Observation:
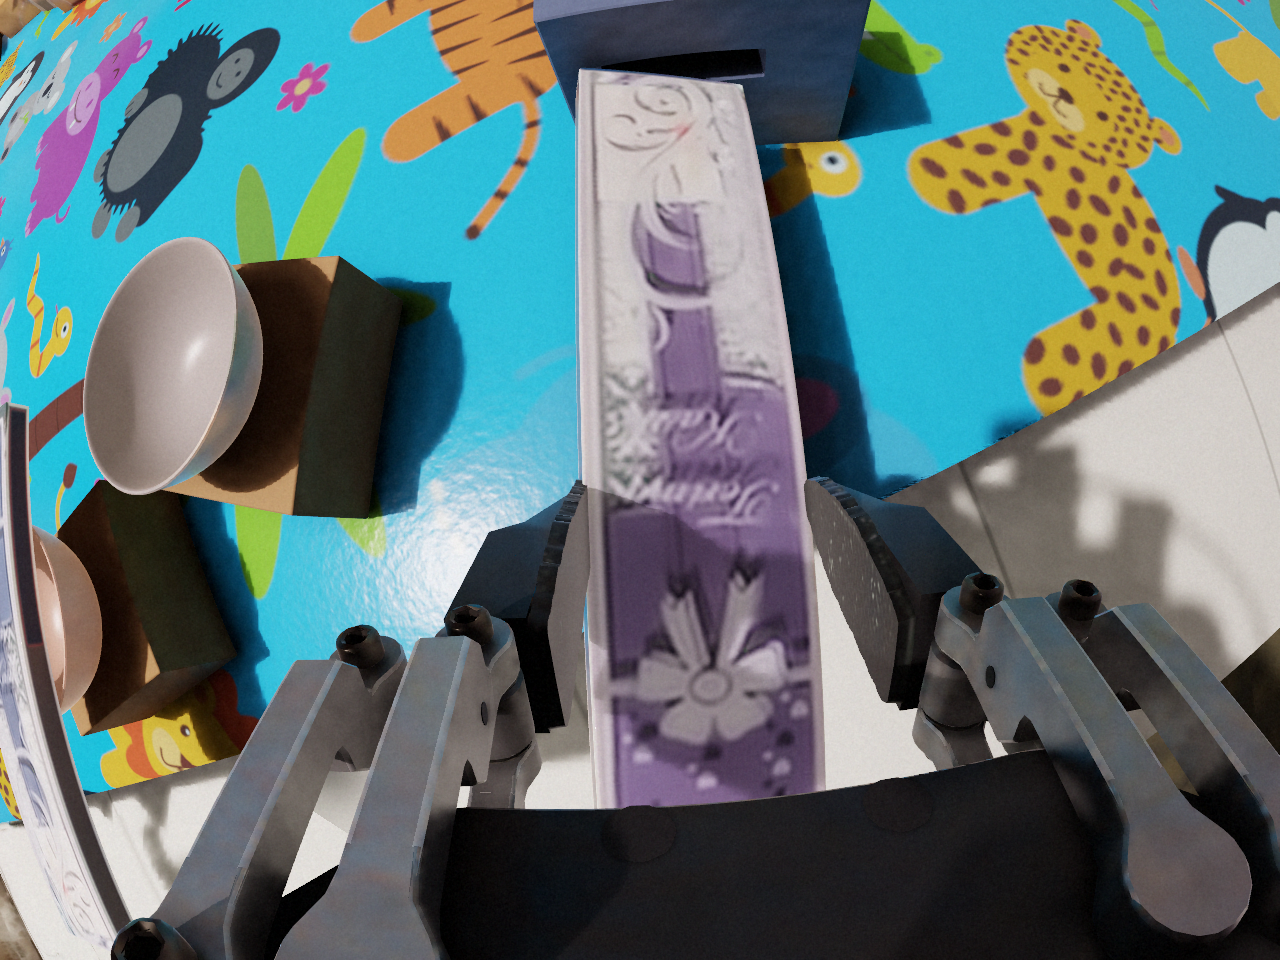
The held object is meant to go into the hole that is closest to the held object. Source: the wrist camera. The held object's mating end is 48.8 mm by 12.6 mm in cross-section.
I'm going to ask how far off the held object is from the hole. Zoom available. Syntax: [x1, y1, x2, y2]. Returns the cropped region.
[350, 0, 1090, 740]
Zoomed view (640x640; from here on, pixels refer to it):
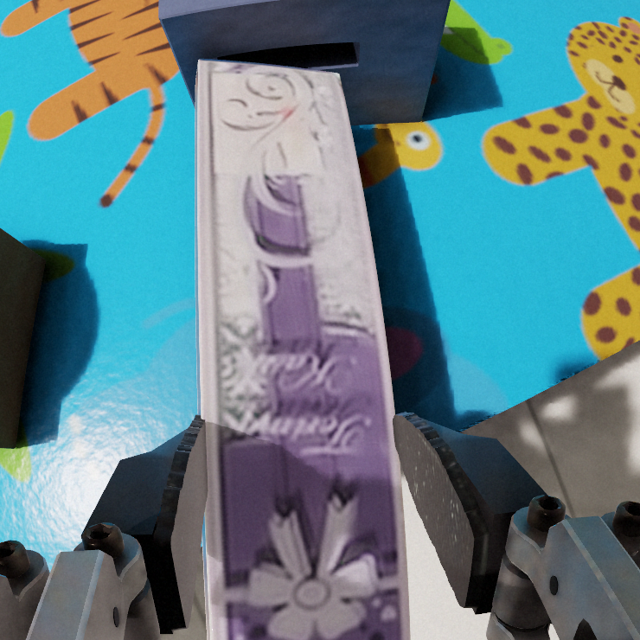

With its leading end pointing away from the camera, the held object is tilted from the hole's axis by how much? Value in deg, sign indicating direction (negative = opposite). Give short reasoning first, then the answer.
Leading end at (267, 75)
50 mm back along its center line: (278, 185)
If it were straight, that would be at (282, 196)
The difference has a component of 10.2 px towards the camera
At about 1.55 px/mm, that's 10.2 / 1.55 = 6.6 mm
Its back end leans asin(6.6 / 50) = 8° that way, so its leading end points away from the camera
Answer: 8

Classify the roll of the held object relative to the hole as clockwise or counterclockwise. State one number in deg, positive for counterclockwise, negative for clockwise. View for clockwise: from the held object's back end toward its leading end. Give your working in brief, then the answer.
Across its leading end, its midline runs from (196, 69) to (335, 84)
Matched to the hole, that would run from (198, 85) to (338, 69)
So it's rolled about 18° clockwise
Answer: -18

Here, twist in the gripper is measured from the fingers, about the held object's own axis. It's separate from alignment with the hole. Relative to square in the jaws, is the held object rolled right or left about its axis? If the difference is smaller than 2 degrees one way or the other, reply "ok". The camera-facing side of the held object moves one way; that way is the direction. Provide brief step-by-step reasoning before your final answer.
Across its leading end, its midline runs from (196, 69) to (335, 84)
Square in the fingers, that would run from (197, 81) to (338, 73)
So it's rolled about 13° right
Answer: Right
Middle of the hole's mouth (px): (287, 60)
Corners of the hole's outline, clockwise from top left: (211, 57), (360, 41), (358, 67), (219, 82)
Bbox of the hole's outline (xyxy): [211, 41, 360, 82]
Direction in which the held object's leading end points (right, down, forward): [-0.05, -0.98, 0.22]
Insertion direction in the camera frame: [-0.08, -0.99, 0.09]
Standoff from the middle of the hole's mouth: 6.1 mm
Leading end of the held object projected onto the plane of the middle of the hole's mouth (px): (266, 63)
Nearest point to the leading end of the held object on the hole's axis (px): (289, 72)
